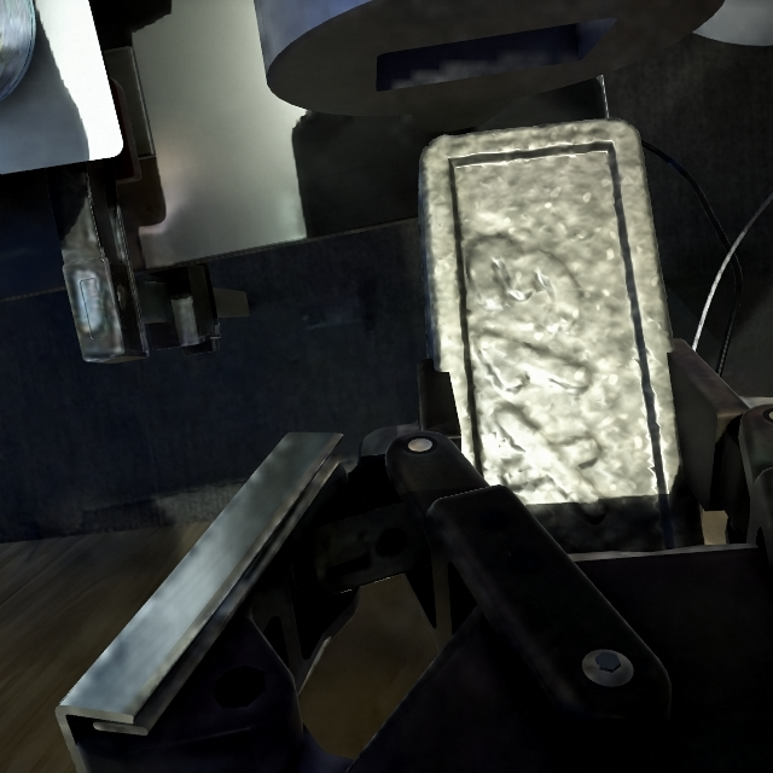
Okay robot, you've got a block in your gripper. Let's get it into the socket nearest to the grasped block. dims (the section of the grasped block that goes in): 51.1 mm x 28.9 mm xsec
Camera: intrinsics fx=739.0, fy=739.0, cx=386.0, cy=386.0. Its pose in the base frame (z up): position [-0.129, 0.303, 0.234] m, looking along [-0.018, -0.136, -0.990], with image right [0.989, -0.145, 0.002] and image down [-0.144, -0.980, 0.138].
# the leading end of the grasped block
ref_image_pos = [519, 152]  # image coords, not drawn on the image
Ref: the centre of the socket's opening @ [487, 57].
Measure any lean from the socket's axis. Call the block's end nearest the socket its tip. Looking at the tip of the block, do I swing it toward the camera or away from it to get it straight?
Toward
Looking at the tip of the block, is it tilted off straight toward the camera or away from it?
Away
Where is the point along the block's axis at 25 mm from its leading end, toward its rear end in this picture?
[530, 248]
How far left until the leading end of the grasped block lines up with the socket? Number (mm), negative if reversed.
4.9
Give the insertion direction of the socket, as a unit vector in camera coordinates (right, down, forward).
[-0.15, -0.98, -0.14]
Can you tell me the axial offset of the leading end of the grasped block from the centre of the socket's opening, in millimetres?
23.5
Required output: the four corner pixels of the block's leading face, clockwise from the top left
[429, 129], [625, 111], [596, 172], [429, 187]
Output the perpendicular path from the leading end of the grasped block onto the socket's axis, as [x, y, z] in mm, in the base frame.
[-4.7, 0.0, -1.4]
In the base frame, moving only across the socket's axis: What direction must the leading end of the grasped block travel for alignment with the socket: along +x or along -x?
-x
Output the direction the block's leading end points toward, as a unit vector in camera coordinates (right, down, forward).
[-0.07, -0.98, 0.20]
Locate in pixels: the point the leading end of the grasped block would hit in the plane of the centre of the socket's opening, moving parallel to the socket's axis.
[507, 52]
